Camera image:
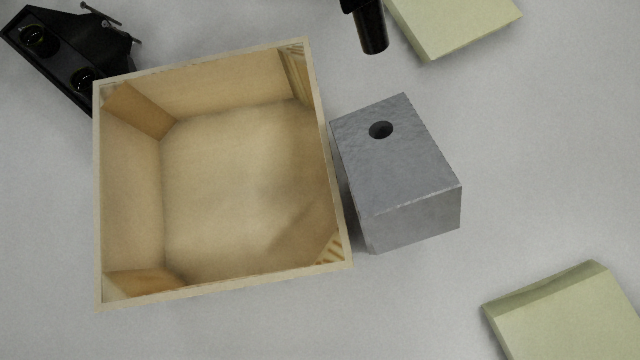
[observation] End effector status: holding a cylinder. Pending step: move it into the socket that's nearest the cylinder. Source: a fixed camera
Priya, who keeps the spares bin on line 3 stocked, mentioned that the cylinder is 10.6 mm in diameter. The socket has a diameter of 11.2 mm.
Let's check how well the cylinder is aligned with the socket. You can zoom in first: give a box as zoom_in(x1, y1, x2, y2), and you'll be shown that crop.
zoom_in(250, 0, 460, 210)
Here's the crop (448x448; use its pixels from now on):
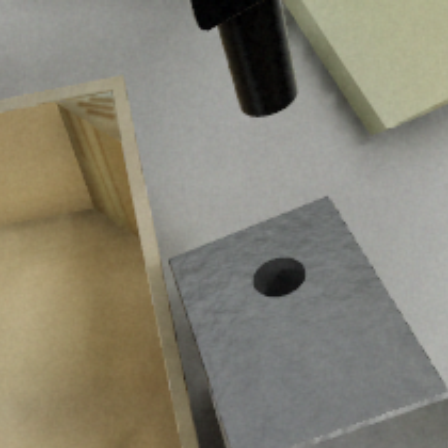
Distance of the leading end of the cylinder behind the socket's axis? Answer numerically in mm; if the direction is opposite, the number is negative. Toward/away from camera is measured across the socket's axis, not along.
9.4
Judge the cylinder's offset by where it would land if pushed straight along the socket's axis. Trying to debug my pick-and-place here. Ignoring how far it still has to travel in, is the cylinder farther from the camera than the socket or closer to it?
Farther
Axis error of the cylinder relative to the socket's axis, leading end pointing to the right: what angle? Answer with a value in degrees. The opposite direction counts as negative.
2
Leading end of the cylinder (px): [268, 98]
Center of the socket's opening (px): [279, 276]
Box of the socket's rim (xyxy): [252, 257, 305, 297]
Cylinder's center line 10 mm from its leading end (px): [256, 46]
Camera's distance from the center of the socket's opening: 14.8 cm
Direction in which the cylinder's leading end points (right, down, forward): [0.34, 0.55, 0.76]
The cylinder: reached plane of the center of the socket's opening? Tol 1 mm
No
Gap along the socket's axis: 35.3 mm
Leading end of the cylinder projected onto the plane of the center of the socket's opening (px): [297, 240]
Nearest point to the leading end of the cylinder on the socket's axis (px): [244, 138]
